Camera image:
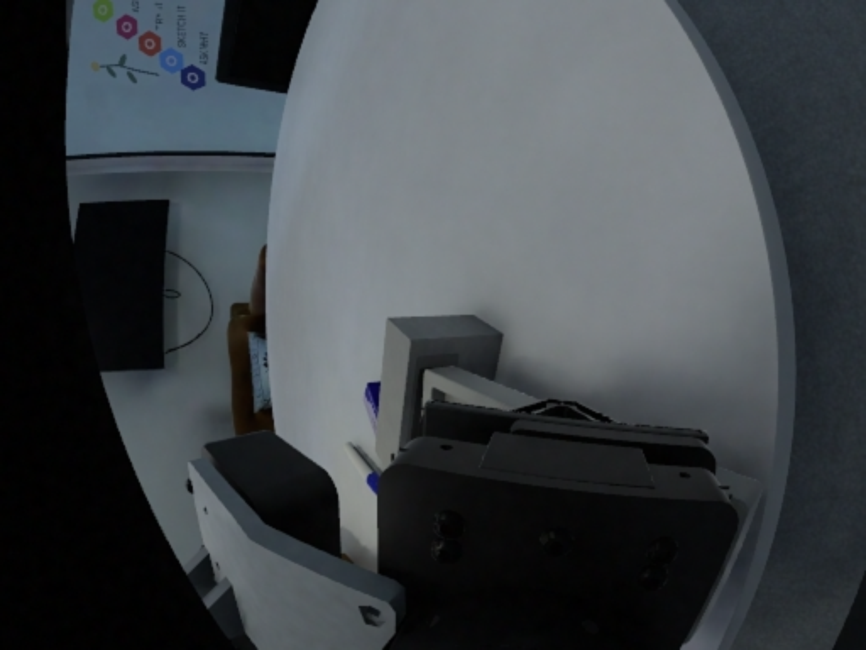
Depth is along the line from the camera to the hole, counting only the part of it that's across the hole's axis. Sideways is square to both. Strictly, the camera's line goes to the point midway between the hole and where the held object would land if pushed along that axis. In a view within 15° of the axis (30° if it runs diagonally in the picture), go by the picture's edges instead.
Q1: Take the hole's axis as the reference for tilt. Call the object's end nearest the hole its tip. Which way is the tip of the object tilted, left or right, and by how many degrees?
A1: Left, 12 degrees
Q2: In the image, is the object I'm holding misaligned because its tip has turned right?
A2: No
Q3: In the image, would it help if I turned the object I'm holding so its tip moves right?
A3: Yes
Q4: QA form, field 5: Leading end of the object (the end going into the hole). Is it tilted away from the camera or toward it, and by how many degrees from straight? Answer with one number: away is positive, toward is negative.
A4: 4°
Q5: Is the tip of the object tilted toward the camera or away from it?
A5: away
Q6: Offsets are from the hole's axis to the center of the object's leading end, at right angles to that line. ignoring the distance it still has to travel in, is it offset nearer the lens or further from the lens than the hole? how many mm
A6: nearer the lens, 4.1 mm
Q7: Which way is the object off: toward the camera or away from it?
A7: Toward the camera, 4.1 mm.
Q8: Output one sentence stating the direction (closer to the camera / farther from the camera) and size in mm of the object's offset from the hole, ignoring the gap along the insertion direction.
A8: The object is 4.1 mm closer to the camera.
